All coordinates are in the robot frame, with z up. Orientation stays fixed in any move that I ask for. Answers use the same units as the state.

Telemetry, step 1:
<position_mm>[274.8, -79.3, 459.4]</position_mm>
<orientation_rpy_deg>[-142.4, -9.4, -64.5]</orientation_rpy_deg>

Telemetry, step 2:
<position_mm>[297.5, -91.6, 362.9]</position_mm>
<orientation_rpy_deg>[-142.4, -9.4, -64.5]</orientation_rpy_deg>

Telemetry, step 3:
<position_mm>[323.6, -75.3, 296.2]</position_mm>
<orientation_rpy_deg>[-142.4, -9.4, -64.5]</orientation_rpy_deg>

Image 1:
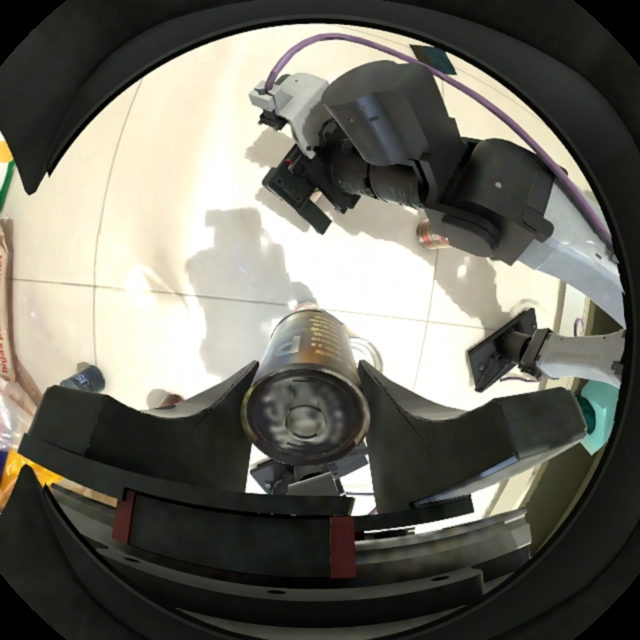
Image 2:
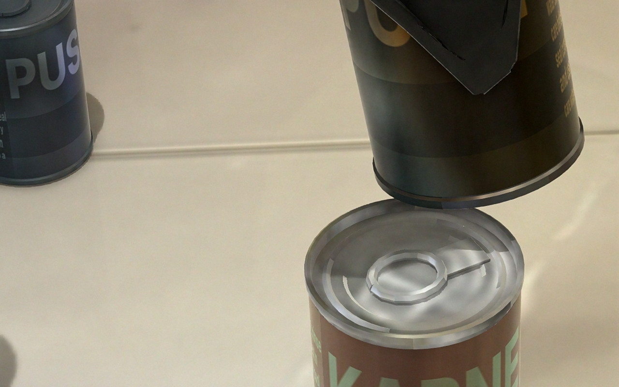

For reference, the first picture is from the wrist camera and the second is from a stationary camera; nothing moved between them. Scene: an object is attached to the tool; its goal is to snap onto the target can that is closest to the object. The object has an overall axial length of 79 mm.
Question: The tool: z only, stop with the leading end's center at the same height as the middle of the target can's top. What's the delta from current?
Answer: [0.0, 0.0, -8.3]

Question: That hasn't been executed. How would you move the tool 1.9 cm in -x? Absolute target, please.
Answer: [304.6, -75.3, 296.2]

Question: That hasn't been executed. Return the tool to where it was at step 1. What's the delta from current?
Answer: [-48.8, -4.0, 163.2]

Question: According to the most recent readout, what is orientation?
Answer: [-142.4, -9.4, -64.5]
